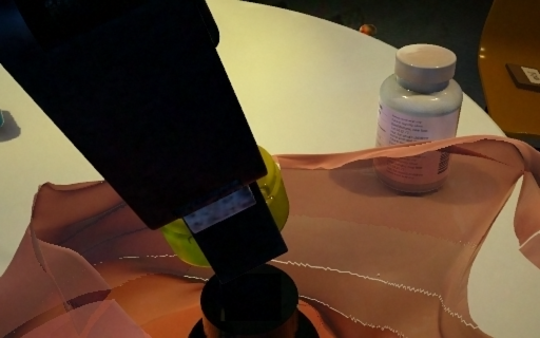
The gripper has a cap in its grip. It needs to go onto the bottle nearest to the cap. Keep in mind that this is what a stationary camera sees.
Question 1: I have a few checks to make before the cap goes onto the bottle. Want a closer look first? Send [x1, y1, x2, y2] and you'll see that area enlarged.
[60, 68, 330, 338]
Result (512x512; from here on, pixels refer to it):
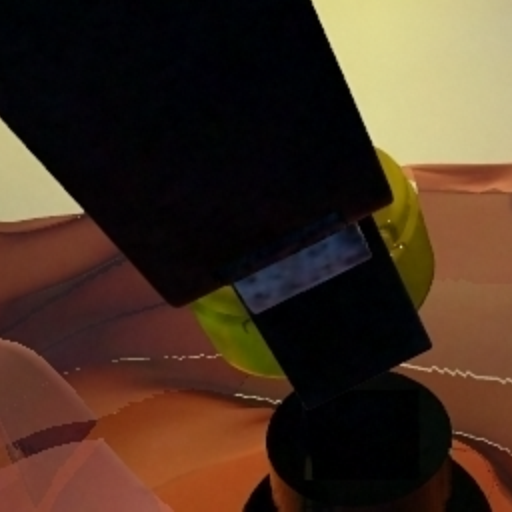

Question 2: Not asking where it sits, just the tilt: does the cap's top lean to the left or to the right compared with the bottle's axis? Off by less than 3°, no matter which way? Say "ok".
left

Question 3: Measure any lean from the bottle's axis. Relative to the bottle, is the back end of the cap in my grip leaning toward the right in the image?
No

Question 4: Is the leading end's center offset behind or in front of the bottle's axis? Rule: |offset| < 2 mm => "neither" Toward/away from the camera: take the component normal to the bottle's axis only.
behind

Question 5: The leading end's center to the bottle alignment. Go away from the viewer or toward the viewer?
toward

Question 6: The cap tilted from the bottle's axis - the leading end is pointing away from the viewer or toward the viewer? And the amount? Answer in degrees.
away, 2.2°

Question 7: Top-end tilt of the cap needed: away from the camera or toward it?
The top end needs tilting 2.2° away from the camera.

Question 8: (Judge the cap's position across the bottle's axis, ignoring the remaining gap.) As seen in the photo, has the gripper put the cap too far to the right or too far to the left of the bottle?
It has put it too far to the left.

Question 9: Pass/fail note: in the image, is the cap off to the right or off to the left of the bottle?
Off to the left
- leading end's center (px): (319, 286)
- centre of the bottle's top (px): (359, 432)
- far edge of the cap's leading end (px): (314, 215)
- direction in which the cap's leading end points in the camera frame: [0.27, 0.76, 0.59]
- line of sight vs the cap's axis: 50.6°
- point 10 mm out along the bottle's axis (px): (356, 391)
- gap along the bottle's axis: 27 mm
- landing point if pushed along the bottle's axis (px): (329, 400)
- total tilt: 14.7°
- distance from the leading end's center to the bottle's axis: 10 mm
